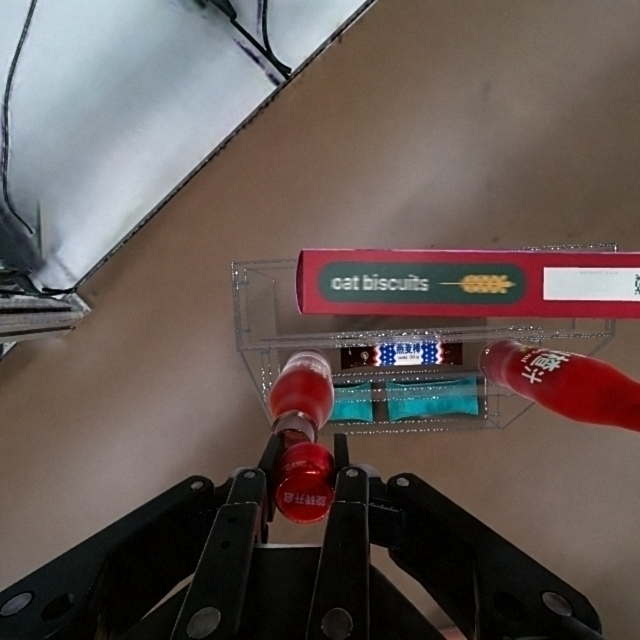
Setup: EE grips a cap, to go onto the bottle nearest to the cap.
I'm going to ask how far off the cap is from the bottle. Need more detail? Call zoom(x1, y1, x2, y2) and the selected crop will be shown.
zoom(230, 390, 380, 540)
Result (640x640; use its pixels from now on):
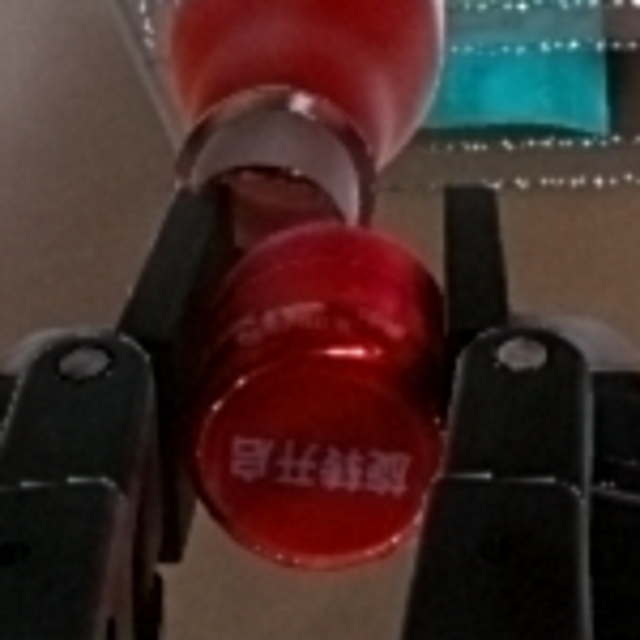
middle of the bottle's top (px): [260, 253]
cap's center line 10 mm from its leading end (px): [326, 396]
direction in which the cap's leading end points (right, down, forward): [0.01, -0.17, 0.99]
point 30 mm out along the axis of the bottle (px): [224, 409]
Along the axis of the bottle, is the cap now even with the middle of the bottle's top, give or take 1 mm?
no
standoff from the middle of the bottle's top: 15 mm
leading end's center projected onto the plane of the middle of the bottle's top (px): [338, 263]
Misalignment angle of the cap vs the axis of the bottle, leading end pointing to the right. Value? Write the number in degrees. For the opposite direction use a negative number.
-1
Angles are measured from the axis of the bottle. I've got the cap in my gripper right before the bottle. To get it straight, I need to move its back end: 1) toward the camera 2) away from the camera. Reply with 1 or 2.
1
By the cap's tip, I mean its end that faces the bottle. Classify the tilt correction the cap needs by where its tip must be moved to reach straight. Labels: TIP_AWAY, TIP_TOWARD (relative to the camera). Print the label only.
TIP_AWAY
